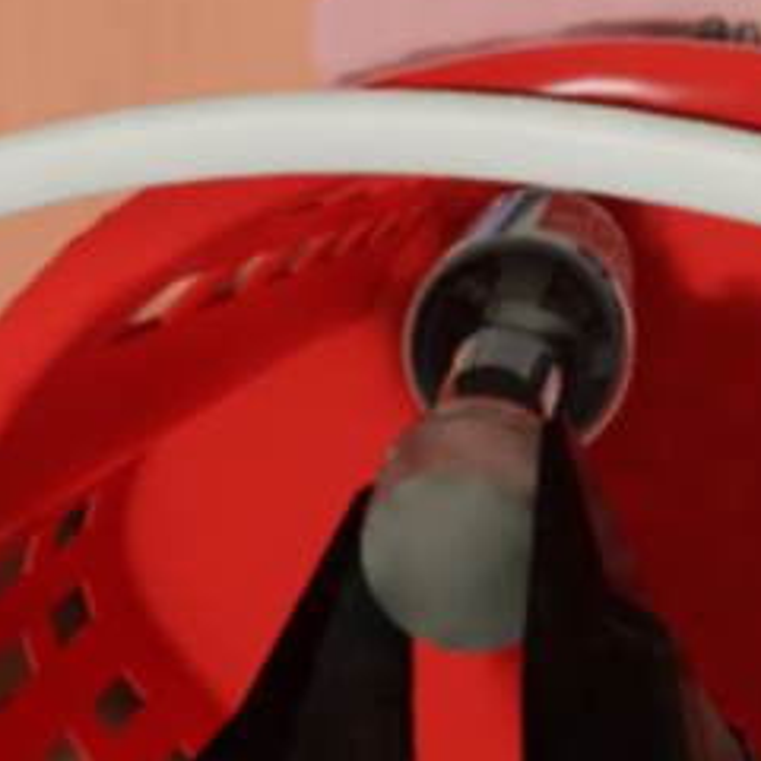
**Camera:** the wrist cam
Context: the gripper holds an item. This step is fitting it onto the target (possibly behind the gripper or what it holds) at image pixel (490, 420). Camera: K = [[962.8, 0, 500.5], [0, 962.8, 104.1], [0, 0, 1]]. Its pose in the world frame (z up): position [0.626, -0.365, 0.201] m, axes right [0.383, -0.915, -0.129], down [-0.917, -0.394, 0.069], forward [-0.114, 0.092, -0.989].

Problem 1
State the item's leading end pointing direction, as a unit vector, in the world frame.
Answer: [0.11, 0.00, -0.99]
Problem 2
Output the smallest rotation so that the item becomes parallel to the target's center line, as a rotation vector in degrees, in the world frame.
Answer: [0, 6, 0]
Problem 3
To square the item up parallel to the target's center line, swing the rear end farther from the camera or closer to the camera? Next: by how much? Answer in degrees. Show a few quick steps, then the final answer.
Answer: If it were straight, the item would be seen about 27° from end-on
It's seen about 33° from end-on
Its rear end leans 33 - 27 = 6° farther from the camera, so its leading end points closer to the camera
Answer: 6 degrees closer
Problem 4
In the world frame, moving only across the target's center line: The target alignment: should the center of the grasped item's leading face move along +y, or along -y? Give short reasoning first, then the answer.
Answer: Move right ≈ -1.8 mm, along [0.08, -1.00, 0.00]
Move farther from the camera ≈ -2.2 mm, along [-1.00, -0.08, 0.00]
y: -1.8 × -1.0 + -2.2 × -0.08 = 2.0 mm
Answer: +y
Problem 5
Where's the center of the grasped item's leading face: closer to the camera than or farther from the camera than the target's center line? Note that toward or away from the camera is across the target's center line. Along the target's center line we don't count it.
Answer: farther
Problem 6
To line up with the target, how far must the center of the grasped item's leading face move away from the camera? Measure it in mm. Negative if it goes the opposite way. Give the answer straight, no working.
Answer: -2.2
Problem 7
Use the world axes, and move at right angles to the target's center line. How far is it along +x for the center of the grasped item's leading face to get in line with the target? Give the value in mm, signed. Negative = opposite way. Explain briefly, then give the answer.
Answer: Move right ≈ -1.8 mm, along [0.08, -1.00, 0.00]
Move farther from the camera ≈ -2.2 mm, along [-1.00, -0.08, 0.00]
x: -1.8 × 0.08 + -2.2 × -1.0 = 2.1 mm
Answer: 2.1
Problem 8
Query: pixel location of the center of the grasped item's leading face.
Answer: (485, 480)
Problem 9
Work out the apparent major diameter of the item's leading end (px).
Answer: 187
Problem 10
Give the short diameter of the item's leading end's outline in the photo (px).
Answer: 165
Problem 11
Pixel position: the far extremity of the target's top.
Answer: (472, 472)
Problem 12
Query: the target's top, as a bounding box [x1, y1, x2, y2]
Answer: [433, 364, 547, 476]
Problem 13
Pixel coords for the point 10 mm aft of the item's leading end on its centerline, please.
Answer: (468, 532)
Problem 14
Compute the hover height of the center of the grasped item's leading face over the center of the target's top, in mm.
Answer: 10.9
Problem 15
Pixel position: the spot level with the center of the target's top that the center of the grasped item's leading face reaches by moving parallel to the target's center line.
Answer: (498, 441)
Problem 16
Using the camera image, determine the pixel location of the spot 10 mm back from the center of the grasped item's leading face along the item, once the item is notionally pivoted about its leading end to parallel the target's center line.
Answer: (472, 524)
